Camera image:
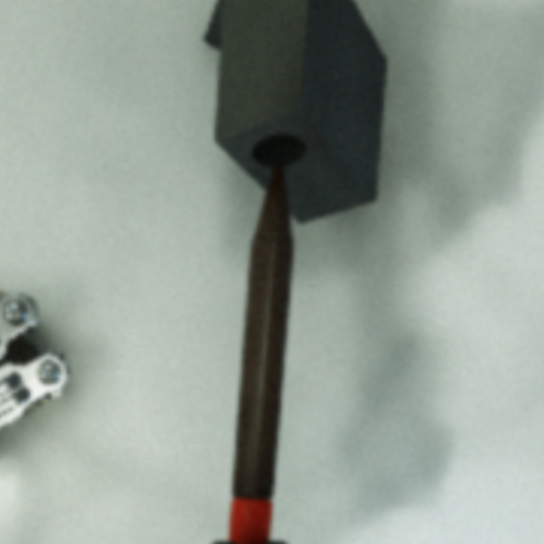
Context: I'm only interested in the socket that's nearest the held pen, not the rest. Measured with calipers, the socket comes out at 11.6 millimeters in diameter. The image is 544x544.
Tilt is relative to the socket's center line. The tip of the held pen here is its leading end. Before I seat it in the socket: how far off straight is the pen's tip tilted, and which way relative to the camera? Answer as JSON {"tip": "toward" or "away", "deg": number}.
{"tip": "toward", "deg": 6.8}
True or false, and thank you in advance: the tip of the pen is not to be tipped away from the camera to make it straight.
False
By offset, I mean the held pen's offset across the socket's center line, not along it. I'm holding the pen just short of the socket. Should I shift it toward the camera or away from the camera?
I should shift it toward the camera.
